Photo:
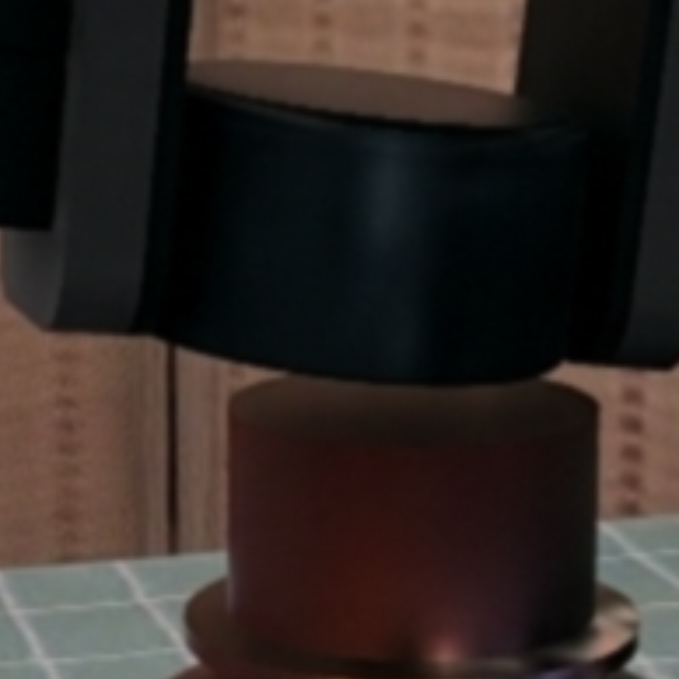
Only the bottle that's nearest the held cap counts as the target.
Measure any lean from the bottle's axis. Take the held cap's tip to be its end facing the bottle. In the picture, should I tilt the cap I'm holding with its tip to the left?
No
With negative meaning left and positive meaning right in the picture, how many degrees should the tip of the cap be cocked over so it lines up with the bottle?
6°
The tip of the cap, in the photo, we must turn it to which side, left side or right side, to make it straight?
right
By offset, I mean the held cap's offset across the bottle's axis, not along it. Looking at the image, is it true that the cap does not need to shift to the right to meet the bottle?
No
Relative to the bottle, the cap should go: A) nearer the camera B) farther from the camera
A
